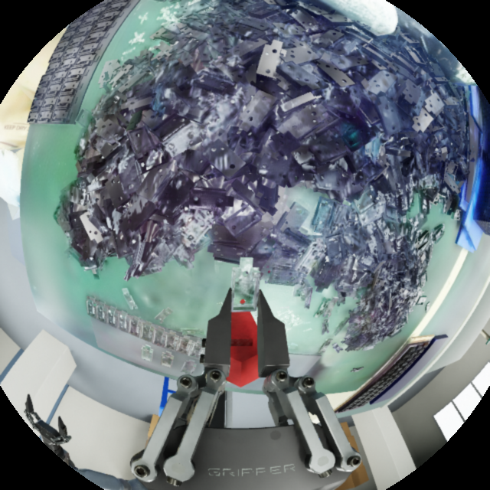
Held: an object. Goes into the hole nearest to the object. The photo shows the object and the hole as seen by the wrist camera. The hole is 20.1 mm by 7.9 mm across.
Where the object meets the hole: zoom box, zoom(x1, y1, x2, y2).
zoom(150, 220, 300, 370)
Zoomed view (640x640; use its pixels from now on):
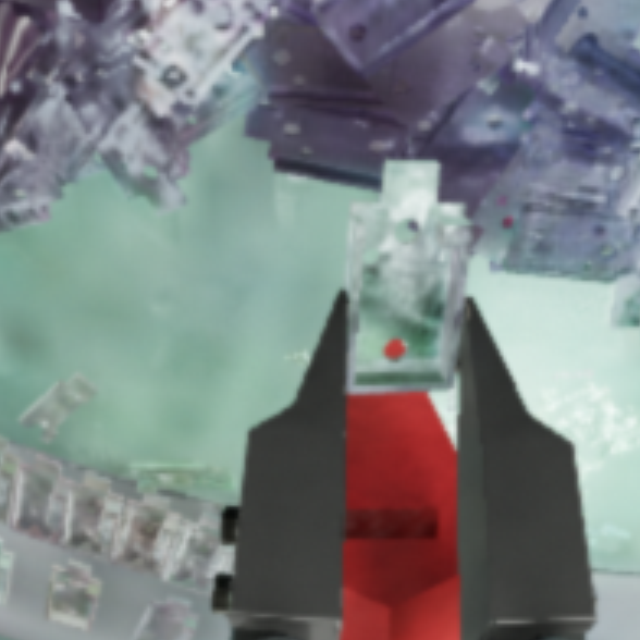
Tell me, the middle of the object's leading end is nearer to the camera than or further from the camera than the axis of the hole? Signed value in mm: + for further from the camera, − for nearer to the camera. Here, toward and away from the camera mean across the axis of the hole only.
3.1
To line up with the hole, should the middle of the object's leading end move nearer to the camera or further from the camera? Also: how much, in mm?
Nearer, 3.1 mm
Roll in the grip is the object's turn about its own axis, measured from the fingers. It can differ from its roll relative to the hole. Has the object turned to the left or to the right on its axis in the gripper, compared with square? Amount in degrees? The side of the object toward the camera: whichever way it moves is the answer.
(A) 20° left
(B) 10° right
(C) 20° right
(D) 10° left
B
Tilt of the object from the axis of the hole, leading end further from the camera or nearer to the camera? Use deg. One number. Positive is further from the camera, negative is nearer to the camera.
-12
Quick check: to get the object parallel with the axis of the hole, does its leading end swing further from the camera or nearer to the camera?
Further
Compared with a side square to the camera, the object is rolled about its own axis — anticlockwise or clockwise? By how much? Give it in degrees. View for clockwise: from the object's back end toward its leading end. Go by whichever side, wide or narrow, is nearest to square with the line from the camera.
Anticlockwise, 15°
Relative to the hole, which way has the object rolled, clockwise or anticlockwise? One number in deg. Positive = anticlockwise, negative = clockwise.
10
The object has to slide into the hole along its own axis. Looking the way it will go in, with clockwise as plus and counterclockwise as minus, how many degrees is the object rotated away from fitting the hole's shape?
-10°
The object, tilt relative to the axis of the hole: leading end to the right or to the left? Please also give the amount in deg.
Left, 3°
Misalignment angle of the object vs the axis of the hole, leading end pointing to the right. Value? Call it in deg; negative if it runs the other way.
-3
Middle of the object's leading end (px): [395, 383]
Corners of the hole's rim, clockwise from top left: [333, 507], [438, 507], [441, 537], [332, 538]
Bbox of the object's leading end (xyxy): [337, 373, 454, 394]
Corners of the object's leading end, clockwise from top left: [337, 376], [443, 373], [454, 390], [343, 394]
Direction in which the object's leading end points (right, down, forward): [-0.09, 0.99, 0.14]
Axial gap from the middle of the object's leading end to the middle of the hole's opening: 32.6 mm
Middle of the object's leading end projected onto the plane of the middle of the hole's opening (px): [392, 511]
